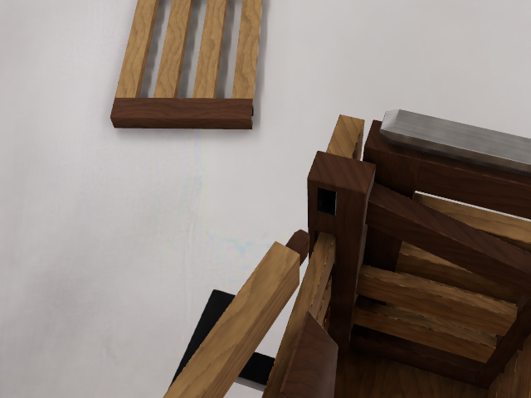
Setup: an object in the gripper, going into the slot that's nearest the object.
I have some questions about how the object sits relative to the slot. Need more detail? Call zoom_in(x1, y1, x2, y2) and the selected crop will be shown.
zoom_in(160, 130, 420, 390)
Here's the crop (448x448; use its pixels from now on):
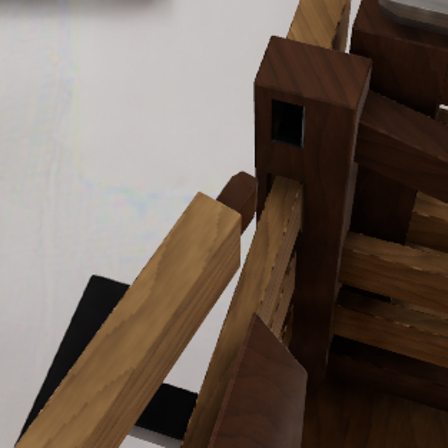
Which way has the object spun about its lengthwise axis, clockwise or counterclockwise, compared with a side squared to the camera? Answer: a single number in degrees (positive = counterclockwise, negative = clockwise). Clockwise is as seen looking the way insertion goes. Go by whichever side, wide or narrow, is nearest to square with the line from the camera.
+15
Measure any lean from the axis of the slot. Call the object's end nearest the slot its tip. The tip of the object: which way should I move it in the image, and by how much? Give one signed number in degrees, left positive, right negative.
14°
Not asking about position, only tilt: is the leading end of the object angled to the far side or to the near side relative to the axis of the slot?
near side
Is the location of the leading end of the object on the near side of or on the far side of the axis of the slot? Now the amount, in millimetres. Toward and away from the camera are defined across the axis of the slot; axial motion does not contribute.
near side, 2 mm
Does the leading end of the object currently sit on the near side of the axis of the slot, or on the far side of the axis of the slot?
near side
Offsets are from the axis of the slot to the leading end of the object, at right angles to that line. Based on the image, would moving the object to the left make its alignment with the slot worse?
Yes
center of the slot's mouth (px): (287,125)
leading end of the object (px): (250,187)
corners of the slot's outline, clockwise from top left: (274,101), (303,108), (300,147), (273,140)
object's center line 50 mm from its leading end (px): (95,410)
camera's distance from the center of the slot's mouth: 22.1 cm
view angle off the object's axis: 66°
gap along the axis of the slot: 16 mm
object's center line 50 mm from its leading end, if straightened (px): (158,441)
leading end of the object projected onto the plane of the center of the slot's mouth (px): (275,116)
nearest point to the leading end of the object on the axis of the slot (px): (262,196)
